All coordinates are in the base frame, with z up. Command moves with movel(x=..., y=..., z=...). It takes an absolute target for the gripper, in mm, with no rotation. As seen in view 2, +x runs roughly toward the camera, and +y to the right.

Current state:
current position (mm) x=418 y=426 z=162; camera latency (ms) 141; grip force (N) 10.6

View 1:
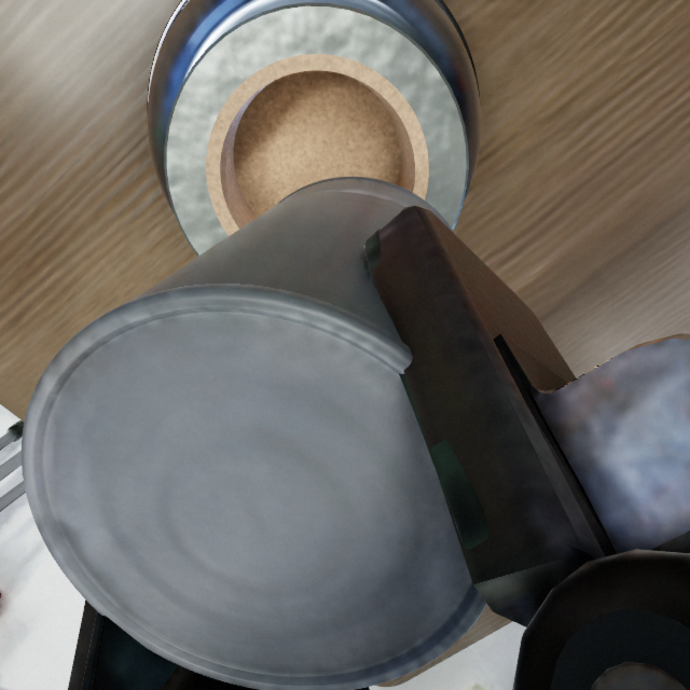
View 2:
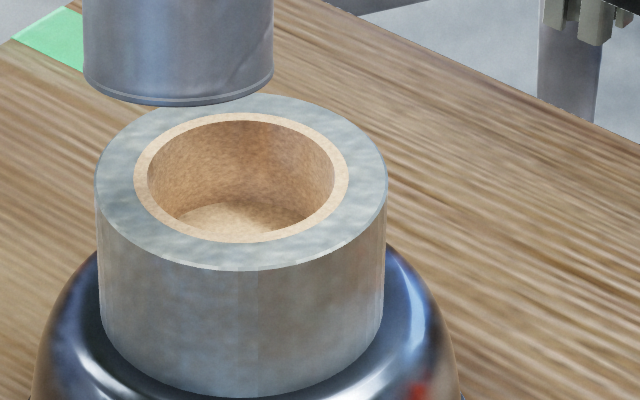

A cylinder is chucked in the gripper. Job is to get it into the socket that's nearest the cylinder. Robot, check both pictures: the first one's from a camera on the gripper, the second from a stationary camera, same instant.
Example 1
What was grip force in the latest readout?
10.6 N
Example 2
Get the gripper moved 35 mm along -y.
movel(x=418, y=391, z=162)
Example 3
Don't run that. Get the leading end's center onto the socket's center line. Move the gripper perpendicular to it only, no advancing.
movel(x=410, y=440, z=162)
